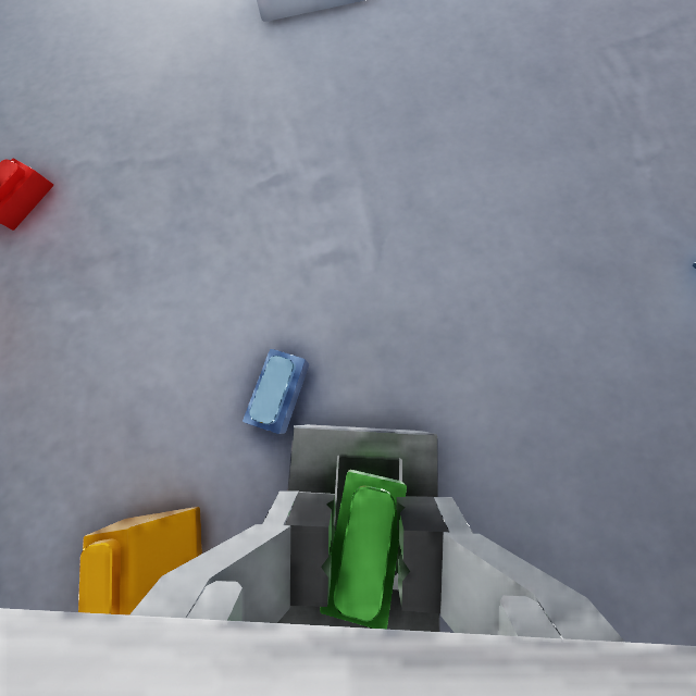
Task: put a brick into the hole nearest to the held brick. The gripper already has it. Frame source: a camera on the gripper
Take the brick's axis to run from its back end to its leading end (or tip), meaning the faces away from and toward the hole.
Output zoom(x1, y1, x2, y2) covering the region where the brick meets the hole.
zoom(280, 350, 590, 660)
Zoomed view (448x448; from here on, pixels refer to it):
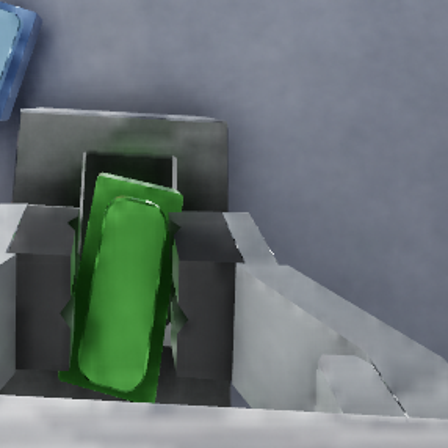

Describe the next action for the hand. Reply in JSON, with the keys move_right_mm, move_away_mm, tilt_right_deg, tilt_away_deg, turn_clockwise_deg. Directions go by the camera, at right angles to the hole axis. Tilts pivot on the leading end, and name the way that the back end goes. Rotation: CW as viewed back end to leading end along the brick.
{"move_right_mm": 0.9, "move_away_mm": -1.7, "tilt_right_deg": 0, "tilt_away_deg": 6, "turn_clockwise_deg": -9}

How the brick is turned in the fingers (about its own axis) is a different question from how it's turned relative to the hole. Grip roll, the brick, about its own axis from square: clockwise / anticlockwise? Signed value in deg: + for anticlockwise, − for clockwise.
-10

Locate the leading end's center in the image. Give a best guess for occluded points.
[123, 268]

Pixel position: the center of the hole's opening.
[126, 244]

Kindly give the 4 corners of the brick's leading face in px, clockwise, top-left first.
[99, 171], [177, 189], [150, 378], [63, 354]

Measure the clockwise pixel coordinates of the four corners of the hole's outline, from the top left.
[83, 150], [177, 156], [174, 346], [72, 338]

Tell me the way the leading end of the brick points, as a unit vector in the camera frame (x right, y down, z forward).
[0.04, 0.33, 0.94]

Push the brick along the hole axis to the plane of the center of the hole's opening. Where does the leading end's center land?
[122, 253]

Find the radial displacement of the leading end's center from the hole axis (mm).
2 mm
